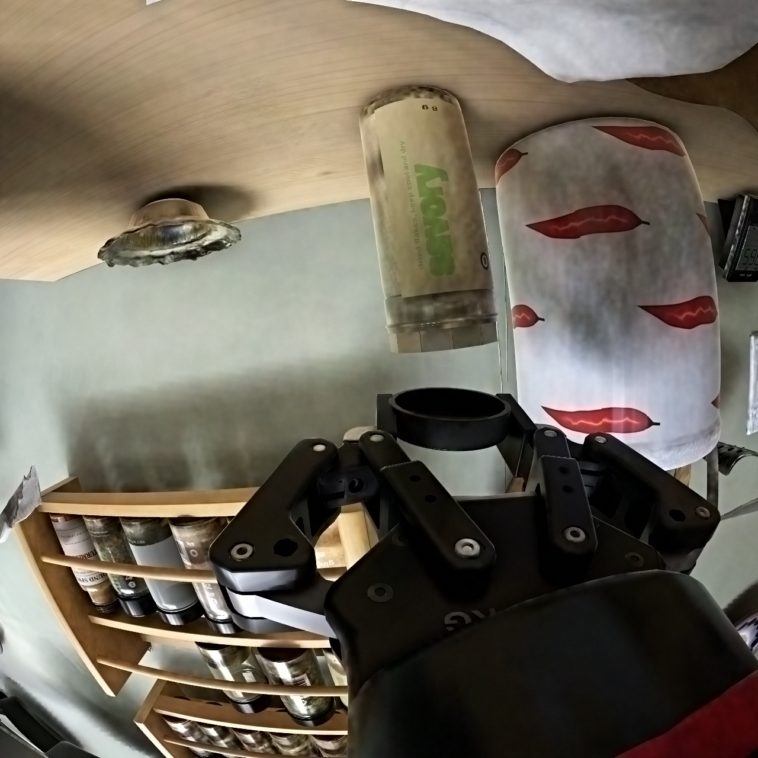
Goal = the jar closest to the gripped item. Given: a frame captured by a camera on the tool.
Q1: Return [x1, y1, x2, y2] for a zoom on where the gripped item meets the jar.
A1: [330, 310, 520, 500]
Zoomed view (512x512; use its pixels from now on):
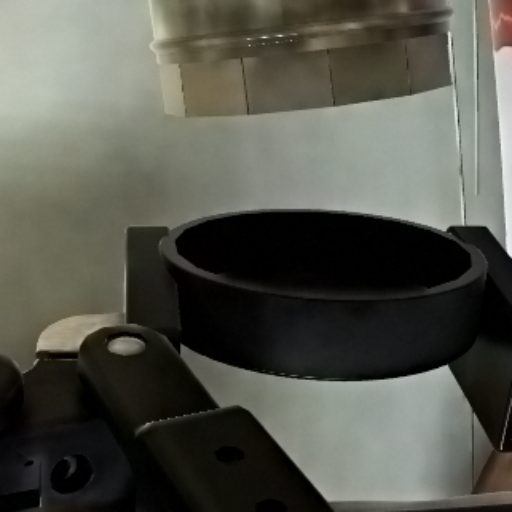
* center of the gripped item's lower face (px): (323, 247)
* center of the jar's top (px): (310, 95)
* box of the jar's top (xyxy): [167, 77, 452, 117]
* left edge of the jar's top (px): (167, 111)
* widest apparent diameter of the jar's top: 286 px
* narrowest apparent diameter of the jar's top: 24 px
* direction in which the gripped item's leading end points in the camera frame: [0.02, -0.98, -0.22]
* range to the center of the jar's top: 15.8 cm
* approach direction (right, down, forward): [-0.13, -0.98, -0.15]
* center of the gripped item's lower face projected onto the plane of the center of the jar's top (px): (307, 97)
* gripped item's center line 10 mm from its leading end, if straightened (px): (329, 310)

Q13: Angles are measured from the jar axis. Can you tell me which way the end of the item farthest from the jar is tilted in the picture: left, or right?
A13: Left

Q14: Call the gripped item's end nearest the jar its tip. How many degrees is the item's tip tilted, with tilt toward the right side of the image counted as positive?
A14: 9°

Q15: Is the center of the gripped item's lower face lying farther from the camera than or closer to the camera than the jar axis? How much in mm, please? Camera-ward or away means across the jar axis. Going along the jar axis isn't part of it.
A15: Hard to tell from this view: probably between 8.0 mm closer and 5.0 mm farther. I'd look again from closer, or from another side.

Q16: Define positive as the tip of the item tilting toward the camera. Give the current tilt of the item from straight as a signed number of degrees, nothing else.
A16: 3

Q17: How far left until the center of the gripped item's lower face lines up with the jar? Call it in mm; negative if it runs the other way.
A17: -0.4
